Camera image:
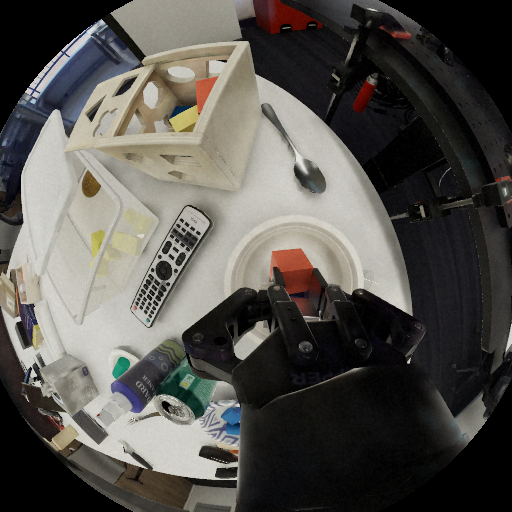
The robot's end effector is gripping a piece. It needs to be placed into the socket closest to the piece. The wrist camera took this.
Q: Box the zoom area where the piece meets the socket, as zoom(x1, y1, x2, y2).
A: zoom(240, 230, 340, 330)
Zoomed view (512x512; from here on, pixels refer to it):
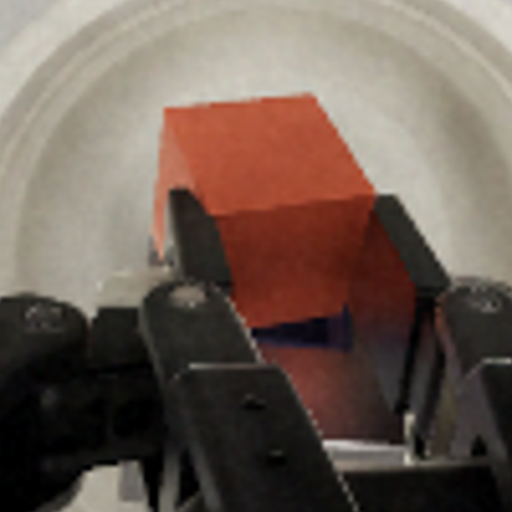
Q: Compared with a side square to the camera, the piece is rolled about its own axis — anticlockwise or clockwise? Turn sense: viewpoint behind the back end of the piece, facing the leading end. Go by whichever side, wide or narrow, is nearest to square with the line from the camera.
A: Anticlockwise
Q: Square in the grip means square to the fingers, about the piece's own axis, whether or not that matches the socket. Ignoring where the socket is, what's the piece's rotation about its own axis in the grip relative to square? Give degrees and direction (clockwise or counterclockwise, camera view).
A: 13° counterclockwise
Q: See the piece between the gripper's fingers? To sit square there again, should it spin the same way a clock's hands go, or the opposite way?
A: It should spin the same way as a clock's hands, by 13°.
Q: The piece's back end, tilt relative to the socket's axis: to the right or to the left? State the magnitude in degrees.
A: 1° right
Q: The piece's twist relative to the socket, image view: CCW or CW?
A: CCW
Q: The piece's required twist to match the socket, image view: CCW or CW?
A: CW
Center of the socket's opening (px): (263, 282)
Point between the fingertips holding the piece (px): (276, 237)
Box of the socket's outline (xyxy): [180, 226, 344, 345]
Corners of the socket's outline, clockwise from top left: (190, 226), (336, 239), (344, 345), (180, 331)
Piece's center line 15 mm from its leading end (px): (254, 210)
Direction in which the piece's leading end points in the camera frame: [-0.02, 0.81, 0.59]
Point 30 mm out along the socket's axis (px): (284, 156)
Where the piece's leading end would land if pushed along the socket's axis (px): (241, 288)
